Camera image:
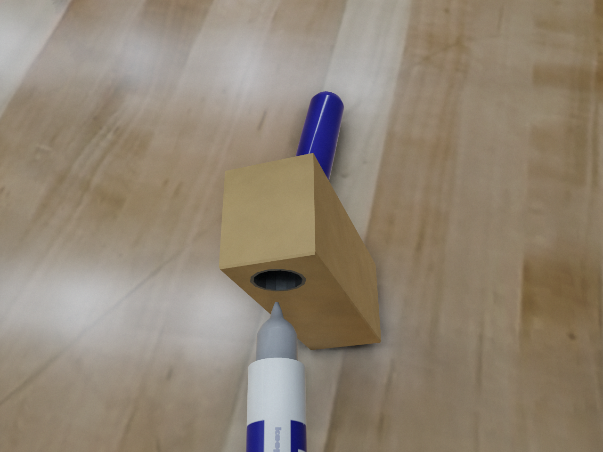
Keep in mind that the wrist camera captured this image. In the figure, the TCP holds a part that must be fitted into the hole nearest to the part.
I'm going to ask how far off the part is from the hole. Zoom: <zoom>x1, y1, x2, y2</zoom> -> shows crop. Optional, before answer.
<zoom>140, 222, 370, 452</zoom>
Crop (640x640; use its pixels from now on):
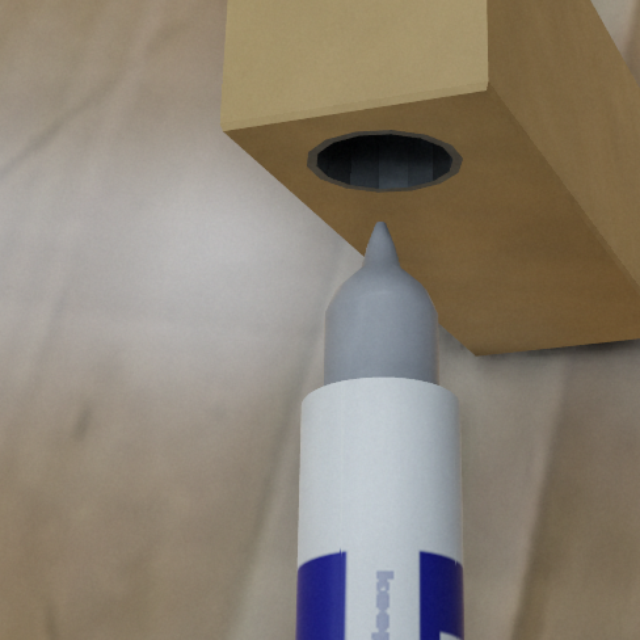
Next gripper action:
Tilt the part's tail end 5 degrees away from the camera, pivoting on its leading end. Shift the part 3.4 mm towards the camera. Then slide it straight in.
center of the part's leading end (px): [380, 223]
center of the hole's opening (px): [384, 162]
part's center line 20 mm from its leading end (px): [380, 474]
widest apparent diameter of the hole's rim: 136 px
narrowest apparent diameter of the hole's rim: 54 px
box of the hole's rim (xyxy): [316, 134, 452, 188]
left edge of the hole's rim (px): [315, 161]
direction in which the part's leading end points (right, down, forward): [-0.02, -0.84, 0.55]
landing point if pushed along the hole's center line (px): [381, 179]
